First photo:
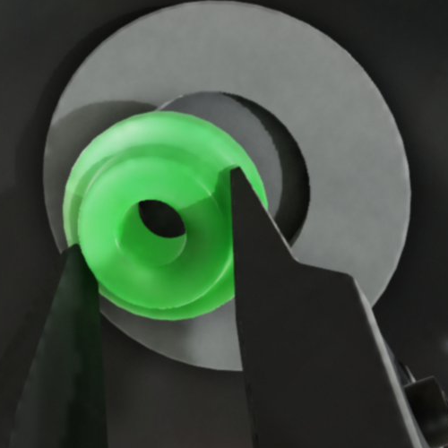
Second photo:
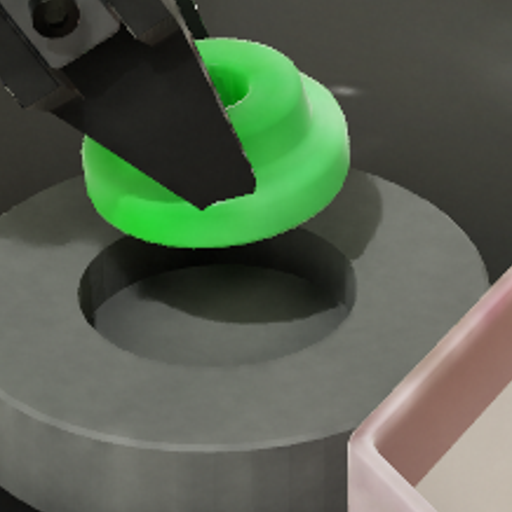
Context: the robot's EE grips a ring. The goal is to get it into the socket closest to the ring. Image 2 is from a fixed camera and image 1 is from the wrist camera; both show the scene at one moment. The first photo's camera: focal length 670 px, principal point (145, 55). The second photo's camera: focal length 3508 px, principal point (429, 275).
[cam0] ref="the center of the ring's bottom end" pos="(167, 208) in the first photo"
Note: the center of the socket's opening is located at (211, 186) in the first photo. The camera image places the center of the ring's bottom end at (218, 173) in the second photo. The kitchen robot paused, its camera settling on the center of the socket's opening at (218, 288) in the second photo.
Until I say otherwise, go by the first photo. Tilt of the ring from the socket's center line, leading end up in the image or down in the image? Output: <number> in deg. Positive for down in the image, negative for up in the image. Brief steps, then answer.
Leading end at (167, 208)
10 mm back along its center line: (155, 228)
If it were straight, that would be at (150, 224)
The difference has a component of 3.4 px down in the image
At about 6.58 px/mm, that's 3.4 / 6.58 = 0.5 mm
Its rear end leans asin(0.5 / 10) = 3° that way, so its leading end points up in the image
Answer: -3
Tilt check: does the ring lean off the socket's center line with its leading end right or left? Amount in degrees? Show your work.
Leading end at (167, 208)
10 mm back along its center line: (155, 228)
If it were straight, that would be at (150, 224)
The difference has a component of 4.5 px right
At about 6.39 px/mm, that's 4.5 / 6.39 = 0.7 mm
Its rear end leans asin(0.7 / 10) = 4° that way, so its leading end points left
Answer: 4° left
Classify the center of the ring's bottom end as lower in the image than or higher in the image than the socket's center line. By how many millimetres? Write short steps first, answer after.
Leading end at (167, 208), socket at (211, 186)
Gap along the axis ≈ 14.0 mm
Pushed straight in, it lands at (186, 190)
Its miss has a component of 5.6 px down in the image
Scale that way ≈ 5.4 px/mm
Offset = 5.6 / 5.4 = 1.0 mm
Answer: 1.0 mm lower
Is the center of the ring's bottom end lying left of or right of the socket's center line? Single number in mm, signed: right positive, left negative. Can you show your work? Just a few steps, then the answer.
Leading end at (167, 208), socket at (211, 186)
Gap along the axis ≈ 14.0 mm
Pushed straight in, it lands at (186, 190)
Its miss has a component of 25.1 px left
Scale that way ≈ 5.33 px/mm
Offset = 25.1 / 5.33 = 4.7 mm
Answer: -4.7
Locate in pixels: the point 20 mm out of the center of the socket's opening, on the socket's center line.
(187, 213)
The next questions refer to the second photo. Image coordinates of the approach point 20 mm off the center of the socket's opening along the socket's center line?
(213, 152)
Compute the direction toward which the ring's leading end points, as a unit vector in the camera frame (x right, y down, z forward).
[0.06, 0.80, 0.59]
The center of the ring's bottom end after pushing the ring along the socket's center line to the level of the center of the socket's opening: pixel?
(221, 267)
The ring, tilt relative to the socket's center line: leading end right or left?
Right
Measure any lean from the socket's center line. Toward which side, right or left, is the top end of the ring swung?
left
